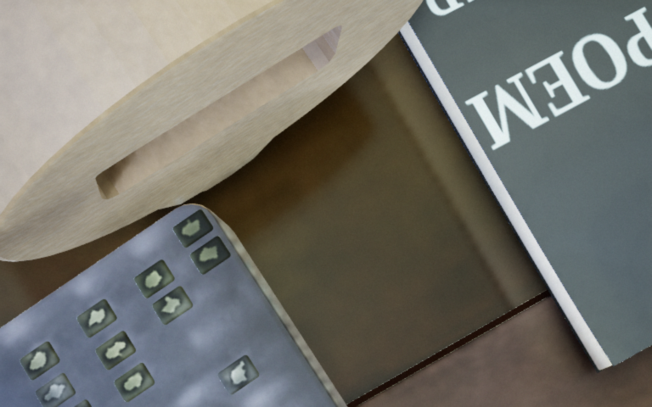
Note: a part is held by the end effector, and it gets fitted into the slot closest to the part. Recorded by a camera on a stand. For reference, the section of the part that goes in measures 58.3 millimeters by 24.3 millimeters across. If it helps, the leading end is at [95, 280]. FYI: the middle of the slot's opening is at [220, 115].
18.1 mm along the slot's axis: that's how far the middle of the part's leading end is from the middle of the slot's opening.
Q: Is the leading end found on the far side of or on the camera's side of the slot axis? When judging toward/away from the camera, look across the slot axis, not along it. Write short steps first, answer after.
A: Leading end at [95, 280], slot at [220, 115]
Gap along the axis ≈ 18.1 mm
Pushed straight in, it lands at [48, 209]
Its miss has a component of 14.7 px towards the camera
Scale that way ≈ 1.04 px/mm
Offset = 14.7 / 1.04 = 14.1 mm
So: Camera's side
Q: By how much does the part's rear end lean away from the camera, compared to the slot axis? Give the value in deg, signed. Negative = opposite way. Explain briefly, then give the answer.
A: Leading end at [95, 280]
20 mm back along its center line: [144, 360]
If it were straight, that would be at [147, 361]
The difference has a component of 1.6 px towards the camera
At about 0.65 px/mm, that's 1.6 / 0.65 = 2.5 mm
Its rear end leans asin(2.5 / 20) = 7° that way, so its leading end points away from the camera
So: -7
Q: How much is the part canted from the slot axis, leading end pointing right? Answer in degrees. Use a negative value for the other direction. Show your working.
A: Leading end at [95, 280]
20 mm back along its center line: [144, 360]
If it were straight, that would be at [147, 361]
The difference has a component of 1.3 px left
At about 4.92 px/mm, that's 1.3 / 4.92 = 0.3 mm
Its rear end leans asin(0.3 / 20) = 1° that way, so its leading end points right
So: 1
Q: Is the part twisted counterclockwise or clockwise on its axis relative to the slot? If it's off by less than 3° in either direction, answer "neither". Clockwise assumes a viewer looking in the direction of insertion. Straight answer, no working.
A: Counterclockwise
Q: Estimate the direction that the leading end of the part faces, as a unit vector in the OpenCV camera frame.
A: [-0.54, -0.80, 0.26]
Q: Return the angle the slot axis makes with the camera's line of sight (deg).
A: 77°
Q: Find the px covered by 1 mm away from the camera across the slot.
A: 1.0
